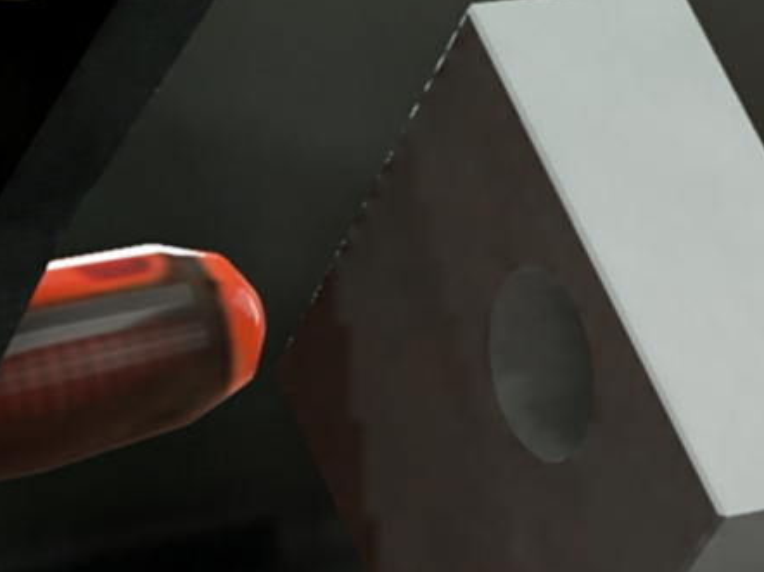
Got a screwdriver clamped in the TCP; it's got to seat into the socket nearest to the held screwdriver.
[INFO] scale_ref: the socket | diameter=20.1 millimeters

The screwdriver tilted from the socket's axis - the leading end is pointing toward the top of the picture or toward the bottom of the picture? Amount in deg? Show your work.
Leading end at (251, 313)
20 mm back along its center line: (65, 359)
If it were straight, that would be at (65, 340)
The difference has a component of 18.4 px toward the bottom of the picture
At about 10.54 px/mm, that's 18.4 / 10.54 = 1.7 mm
Its rear end leans asin(1.7 / 20) = 5° that way, so its leading end points toward the top of the picture
So: Up, 5°
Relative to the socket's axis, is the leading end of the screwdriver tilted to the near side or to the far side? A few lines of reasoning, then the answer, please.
Leading end at (251, 313)
20 mm back along its center line: (65, 359)
If it were straight, that would be at (65, 340)
The difference has a component of 4.7 px to the far side
At about 4.44 px/mm, that's 4.7 / 4.44 = 1.1 mm
Its rear end leans asin(1.1 / 20) = 3° that way, so its leading end points to the near side
So: Near side
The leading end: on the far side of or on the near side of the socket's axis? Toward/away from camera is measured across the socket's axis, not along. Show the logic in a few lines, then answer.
Leading end at (251, 313), socket at (540, 364)
Gap along the axis ≈ 33.4 mm
Pushed straight in, it lands at (541, 270)
Its miss has a component of 15.3 px to the near side
Scale that way ≈ 5.05 px/mm
Offset = 15.3 / 5.05 = 3.0 mm
So: Near side
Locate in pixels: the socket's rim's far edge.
(491, 371)
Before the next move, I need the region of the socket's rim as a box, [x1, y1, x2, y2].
[489, 266, 593, 461]
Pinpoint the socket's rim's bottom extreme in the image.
(556, 462)
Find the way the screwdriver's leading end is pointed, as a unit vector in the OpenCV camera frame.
[0.85, -0.25, 0.46]
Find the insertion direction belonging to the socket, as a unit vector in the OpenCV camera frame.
[0.84, -0.17, 0.52]
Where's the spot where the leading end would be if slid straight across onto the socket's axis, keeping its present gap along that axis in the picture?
(252, 410)
